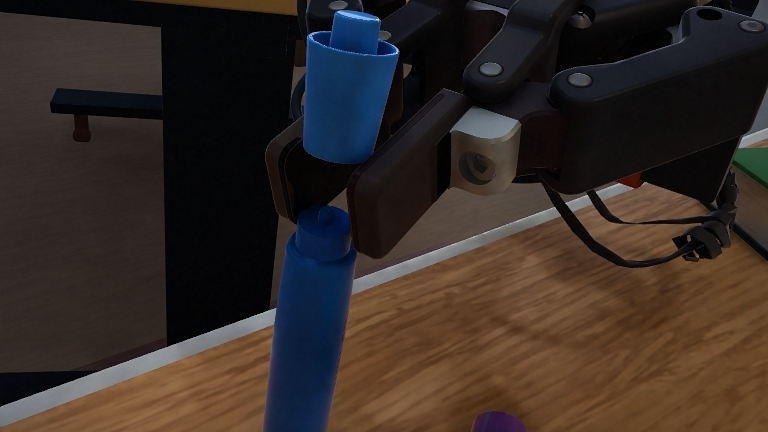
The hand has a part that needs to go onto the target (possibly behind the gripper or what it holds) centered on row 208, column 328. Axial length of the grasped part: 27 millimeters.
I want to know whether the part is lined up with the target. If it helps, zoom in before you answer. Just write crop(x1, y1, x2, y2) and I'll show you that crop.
crop(220, 0, 530, 310)
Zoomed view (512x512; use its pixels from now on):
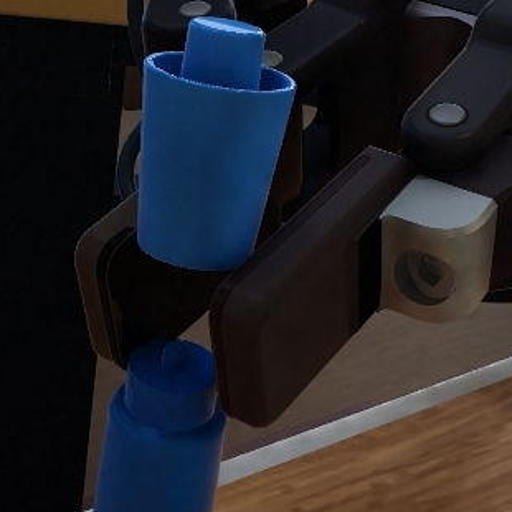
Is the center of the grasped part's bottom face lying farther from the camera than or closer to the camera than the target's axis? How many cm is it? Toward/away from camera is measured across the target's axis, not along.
0.03 cm farther
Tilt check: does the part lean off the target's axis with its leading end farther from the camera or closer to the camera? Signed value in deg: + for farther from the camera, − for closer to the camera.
-9
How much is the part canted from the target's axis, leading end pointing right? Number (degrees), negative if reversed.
0
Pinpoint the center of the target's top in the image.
[178, 343]
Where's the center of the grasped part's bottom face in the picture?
[194, 248]
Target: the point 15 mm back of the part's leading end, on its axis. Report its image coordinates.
[212, 130]
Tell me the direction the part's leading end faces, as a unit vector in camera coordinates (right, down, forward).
[-0.17, 0.89, 0.43]
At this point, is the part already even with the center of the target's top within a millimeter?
no
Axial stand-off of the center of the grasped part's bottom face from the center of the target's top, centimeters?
1.43 cm
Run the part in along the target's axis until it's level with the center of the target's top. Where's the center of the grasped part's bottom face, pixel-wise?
[180, 342]
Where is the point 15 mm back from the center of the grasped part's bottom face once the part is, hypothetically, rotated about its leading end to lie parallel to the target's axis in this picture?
[211, 137]
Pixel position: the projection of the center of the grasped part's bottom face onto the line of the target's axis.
[192, 249]
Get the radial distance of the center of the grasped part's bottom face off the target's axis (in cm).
0.04
